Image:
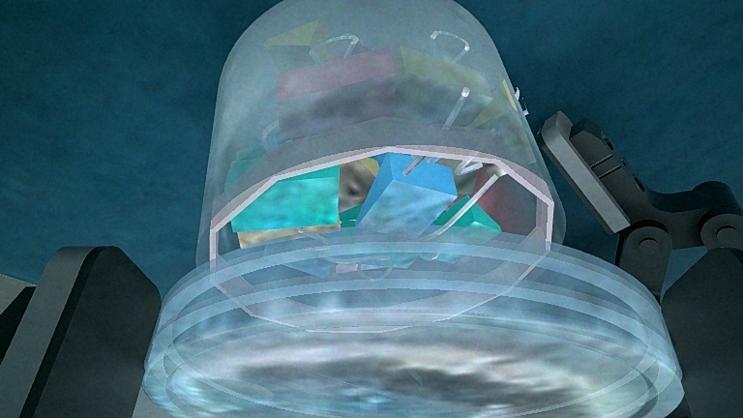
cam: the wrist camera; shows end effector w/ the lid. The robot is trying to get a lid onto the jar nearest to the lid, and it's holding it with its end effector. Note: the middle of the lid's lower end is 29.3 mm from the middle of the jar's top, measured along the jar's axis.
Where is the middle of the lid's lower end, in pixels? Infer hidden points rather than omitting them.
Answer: (402, 356)
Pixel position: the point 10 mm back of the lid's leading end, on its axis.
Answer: (403, 403)
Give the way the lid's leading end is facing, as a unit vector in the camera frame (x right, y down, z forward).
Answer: [0.03, -0.80, 0.59]
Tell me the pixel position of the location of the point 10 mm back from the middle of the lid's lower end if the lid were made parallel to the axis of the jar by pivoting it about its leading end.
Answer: (409, 403)
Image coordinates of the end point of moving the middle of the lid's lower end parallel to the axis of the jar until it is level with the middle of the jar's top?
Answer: (386, 243)
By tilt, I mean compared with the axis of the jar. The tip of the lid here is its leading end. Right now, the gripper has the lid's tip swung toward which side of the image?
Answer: Right
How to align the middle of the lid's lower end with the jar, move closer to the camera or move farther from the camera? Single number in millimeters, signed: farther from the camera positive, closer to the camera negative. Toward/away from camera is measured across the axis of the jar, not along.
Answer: 11.7
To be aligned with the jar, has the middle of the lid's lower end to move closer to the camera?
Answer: no
